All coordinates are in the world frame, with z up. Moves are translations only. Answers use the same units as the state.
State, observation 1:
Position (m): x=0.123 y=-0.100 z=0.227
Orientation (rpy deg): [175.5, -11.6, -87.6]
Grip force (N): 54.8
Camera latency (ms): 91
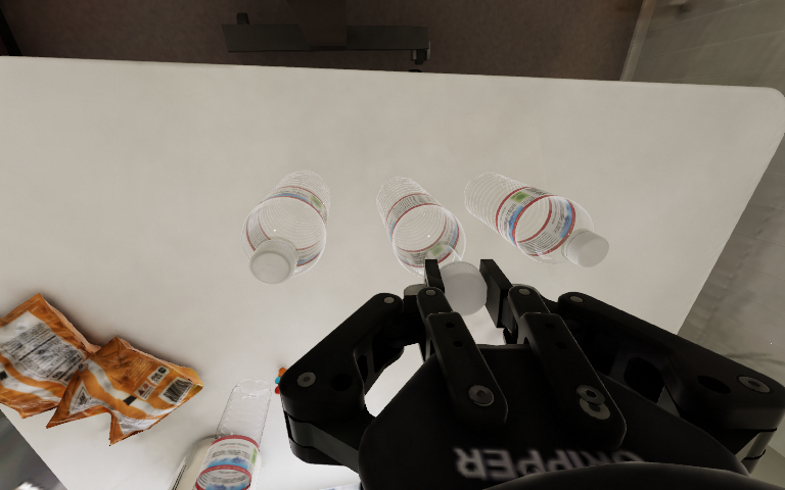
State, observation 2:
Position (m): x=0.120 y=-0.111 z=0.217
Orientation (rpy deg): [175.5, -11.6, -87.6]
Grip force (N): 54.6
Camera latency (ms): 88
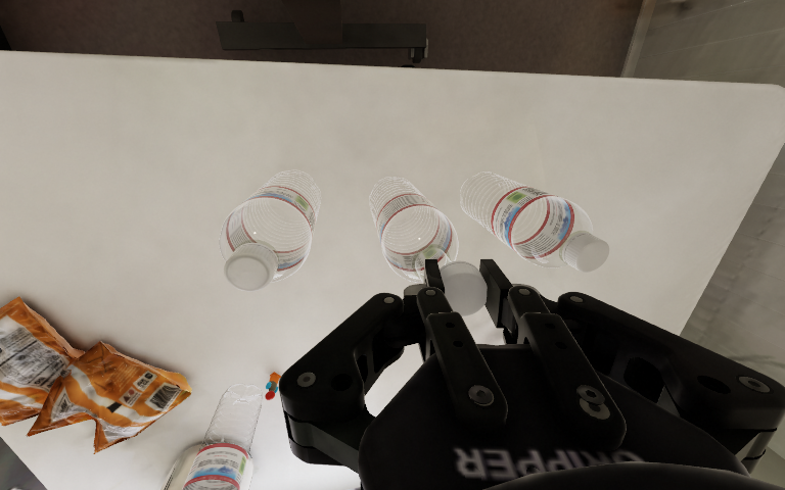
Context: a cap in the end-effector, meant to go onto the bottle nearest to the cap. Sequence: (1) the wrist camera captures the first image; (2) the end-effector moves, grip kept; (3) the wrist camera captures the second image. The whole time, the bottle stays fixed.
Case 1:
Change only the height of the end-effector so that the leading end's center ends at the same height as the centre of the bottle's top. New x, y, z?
x=0.120 y=-0.111 z=0.173
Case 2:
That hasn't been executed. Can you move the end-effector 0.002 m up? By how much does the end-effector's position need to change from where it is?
x=0.000 y=0.000 z=0.002
